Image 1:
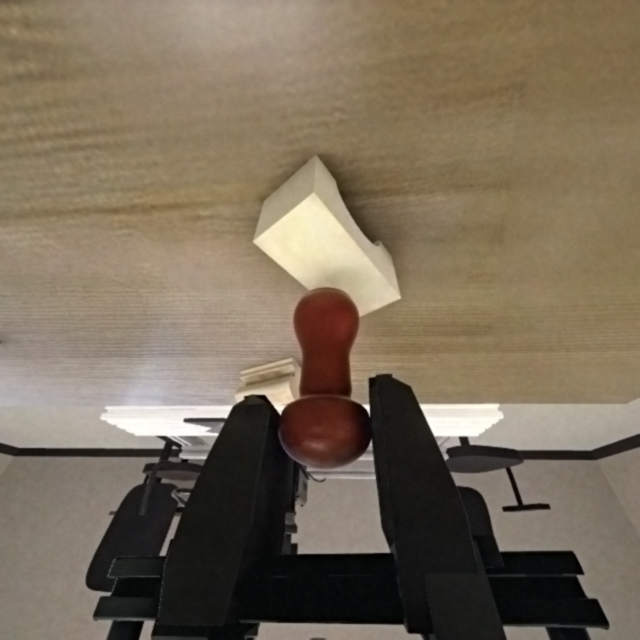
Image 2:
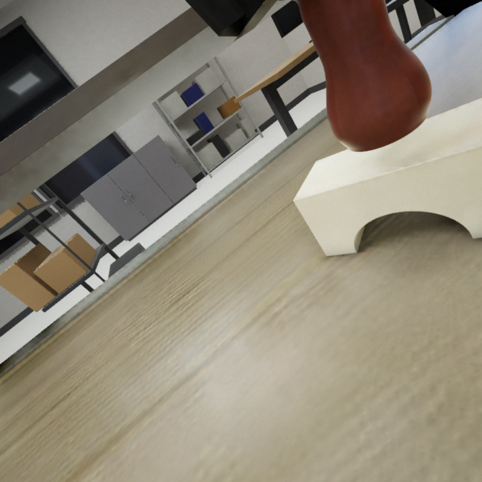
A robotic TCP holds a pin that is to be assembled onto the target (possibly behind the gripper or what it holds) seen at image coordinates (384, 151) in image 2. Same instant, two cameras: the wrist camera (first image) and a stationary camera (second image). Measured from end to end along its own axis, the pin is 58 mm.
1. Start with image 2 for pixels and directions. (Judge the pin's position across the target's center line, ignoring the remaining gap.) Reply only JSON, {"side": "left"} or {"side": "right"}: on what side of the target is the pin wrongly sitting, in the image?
{"side": "right"}
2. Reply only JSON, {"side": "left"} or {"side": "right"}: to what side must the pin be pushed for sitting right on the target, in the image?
{"side": "left"}
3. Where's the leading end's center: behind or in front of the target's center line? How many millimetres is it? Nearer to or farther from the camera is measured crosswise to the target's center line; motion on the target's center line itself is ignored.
8.4 mm in front
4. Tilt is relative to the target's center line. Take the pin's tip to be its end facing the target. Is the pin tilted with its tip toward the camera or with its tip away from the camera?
It's tilted 2.8° with its tip away from the camera.
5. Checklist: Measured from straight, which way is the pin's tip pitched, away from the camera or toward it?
The tip is pitched 2.8° away from the camera.
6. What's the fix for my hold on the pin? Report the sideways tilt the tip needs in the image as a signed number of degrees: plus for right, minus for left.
1.8°
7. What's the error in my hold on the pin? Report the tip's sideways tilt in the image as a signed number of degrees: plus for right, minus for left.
-1.8°
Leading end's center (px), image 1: [326, 304]
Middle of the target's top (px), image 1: [334, 273]
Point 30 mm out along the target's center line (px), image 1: [335, 333]
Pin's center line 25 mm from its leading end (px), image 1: [325, 360]
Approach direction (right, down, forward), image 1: [0.02, -0.78, 0.62]
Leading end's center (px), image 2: [384, 130]
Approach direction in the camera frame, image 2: [0.55, 0.73, 0.40]
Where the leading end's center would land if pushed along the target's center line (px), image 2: [396, 158]
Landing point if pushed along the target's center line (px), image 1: [326, 287]
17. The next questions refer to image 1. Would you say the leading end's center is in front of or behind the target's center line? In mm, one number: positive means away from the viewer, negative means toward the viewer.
8.1
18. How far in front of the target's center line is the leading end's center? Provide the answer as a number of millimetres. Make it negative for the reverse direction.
-8.1
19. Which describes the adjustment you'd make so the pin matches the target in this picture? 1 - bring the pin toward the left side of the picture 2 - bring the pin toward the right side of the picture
2
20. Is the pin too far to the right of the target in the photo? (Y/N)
N
